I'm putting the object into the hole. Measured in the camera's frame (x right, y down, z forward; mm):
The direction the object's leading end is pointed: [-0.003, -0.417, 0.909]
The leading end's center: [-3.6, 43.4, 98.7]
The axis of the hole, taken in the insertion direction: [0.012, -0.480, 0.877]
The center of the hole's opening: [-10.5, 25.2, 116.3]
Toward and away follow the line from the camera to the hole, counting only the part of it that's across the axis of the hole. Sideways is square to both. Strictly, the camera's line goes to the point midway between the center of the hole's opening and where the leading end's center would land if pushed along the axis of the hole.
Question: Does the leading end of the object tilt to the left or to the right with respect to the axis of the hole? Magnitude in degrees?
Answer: 0 degrees

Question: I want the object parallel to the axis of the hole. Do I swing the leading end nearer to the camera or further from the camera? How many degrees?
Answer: 4 degrees nearer

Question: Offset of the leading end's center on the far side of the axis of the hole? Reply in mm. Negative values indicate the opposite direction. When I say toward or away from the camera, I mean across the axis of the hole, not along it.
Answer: 6.7

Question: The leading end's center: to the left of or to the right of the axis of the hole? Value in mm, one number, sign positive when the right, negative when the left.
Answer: 7.9
